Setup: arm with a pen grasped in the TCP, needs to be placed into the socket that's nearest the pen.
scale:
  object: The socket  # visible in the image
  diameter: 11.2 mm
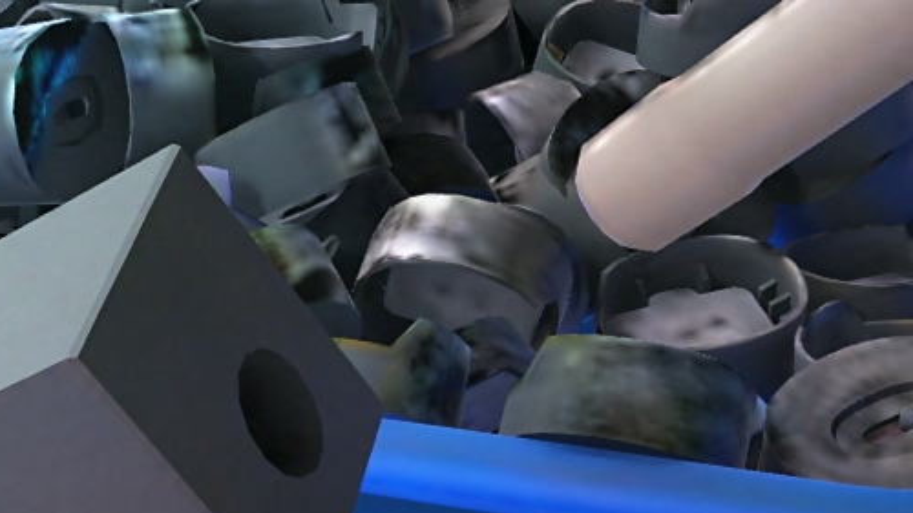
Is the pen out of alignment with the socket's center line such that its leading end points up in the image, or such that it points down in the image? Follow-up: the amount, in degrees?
down, 11°
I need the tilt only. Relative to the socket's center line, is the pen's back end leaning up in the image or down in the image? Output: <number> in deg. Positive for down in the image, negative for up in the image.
-11
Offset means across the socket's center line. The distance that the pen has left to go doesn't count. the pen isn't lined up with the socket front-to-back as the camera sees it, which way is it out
forward, toward the camera
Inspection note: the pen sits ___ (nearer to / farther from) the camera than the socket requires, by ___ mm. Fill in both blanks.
Nearer to, 1.4 mm
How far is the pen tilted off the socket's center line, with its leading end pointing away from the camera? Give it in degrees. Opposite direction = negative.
4
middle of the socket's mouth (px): (281, 412)
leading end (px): (608, 206)
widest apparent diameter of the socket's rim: 136 px
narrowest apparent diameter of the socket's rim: 72 px
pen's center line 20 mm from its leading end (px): (868, 25)
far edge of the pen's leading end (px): (634, 195)
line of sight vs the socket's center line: 59°
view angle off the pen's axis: 66°
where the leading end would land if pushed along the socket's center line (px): (250, 363)
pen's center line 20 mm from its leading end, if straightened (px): (903, 76)
